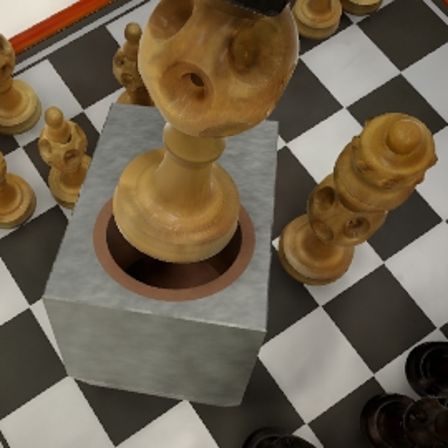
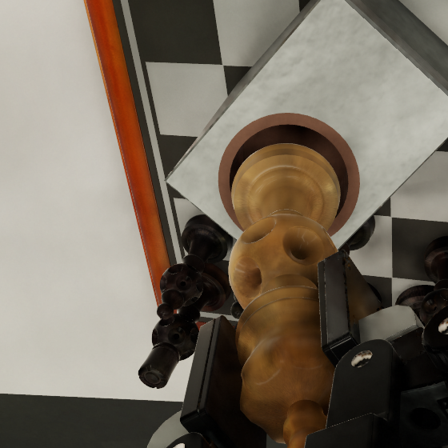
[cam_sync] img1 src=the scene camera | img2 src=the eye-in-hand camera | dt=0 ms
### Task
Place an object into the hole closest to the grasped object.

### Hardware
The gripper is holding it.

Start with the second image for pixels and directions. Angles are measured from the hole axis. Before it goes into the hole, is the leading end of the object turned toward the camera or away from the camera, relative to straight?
toward
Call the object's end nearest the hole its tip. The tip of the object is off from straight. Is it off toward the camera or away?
toward
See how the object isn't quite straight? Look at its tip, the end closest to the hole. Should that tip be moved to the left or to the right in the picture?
Right
